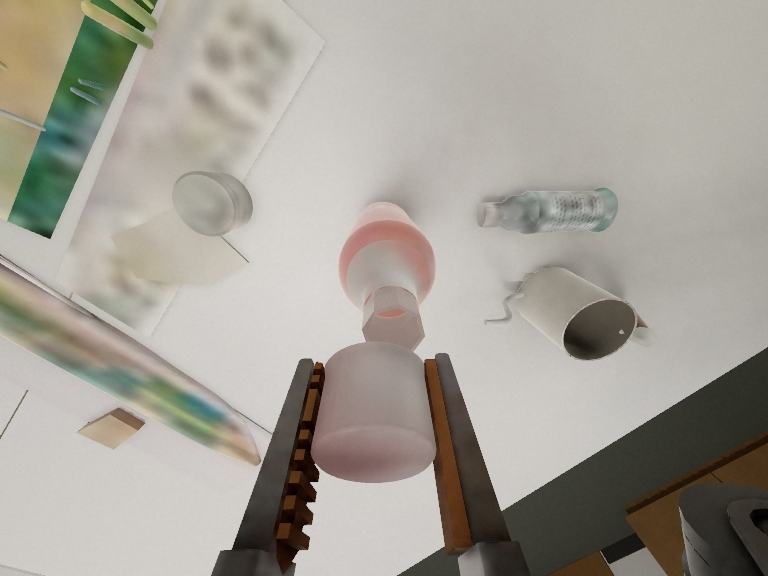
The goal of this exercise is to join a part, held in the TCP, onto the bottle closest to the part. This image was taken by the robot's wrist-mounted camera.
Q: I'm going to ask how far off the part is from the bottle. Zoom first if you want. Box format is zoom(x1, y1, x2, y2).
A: zoom(310, 250, 540, 480)
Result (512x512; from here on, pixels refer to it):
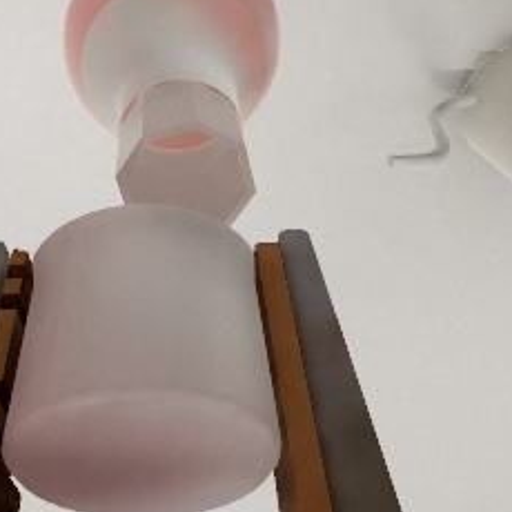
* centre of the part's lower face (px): (145, 284)
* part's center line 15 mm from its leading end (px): (143, 395)
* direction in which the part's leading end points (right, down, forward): [-0.01, -0.57, 0.82]

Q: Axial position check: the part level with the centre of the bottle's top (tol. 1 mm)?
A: no
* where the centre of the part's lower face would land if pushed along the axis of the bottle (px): (145, 193)
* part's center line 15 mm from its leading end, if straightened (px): (145, 378)

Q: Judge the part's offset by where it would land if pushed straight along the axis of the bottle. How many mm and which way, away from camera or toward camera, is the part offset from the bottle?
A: 1.4 mm away from the camera.

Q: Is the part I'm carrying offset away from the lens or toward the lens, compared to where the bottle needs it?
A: It's offset away from the lens.

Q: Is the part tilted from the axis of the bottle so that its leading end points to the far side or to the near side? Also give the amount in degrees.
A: near side, 12°
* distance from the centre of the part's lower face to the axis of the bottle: 7.2 mm
